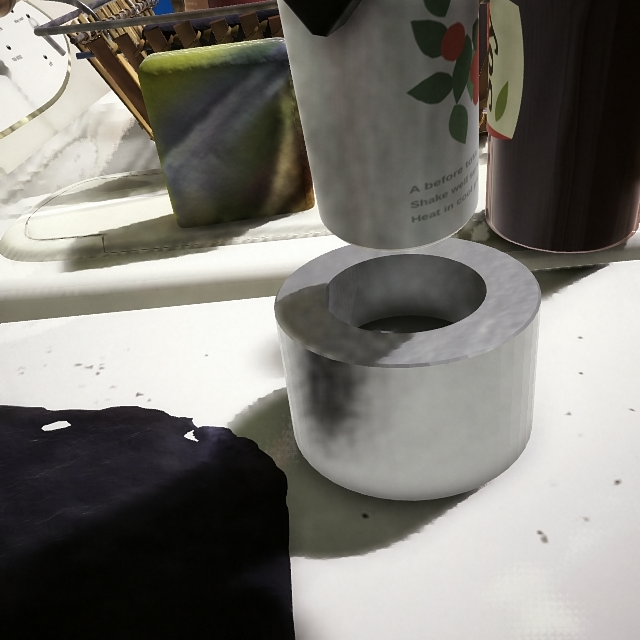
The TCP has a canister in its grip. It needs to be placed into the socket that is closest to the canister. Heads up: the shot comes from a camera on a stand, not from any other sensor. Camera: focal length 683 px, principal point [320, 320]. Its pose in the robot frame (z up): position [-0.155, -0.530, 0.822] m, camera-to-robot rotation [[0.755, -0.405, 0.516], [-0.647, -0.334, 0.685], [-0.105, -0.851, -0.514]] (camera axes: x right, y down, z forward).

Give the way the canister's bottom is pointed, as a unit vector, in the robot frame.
[0.18, 0.13, -0.98]
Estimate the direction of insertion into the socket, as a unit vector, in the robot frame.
[0.00, 0.00, -1.00]
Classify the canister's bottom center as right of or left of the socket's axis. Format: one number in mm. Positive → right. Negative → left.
-0.5
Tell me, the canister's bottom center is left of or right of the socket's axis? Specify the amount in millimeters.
0.5 mm left
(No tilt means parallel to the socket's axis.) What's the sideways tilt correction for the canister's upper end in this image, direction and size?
Right, 2°
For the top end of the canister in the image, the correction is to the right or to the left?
right
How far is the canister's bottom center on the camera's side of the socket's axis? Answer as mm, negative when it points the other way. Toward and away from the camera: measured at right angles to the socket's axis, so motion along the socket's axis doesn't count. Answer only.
0.0
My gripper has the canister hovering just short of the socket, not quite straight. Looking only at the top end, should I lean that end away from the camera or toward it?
Away from the camera.
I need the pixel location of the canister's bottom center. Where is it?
[397, 206]
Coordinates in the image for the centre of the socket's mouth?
[403, 289]
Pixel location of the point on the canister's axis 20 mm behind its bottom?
[392, 138]
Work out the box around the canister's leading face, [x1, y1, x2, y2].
[322, 165, 476, 254]
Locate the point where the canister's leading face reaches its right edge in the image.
[476, 199]
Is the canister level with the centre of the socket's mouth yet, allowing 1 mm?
No
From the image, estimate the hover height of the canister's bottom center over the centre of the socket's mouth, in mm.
25.1
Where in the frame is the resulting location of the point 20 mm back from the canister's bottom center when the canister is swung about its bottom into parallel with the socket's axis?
[394, 131]
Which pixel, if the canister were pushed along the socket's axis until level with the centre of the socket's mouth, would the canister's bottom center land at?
[402, 289]
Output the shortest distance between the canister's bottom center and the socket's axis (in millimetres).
0.5
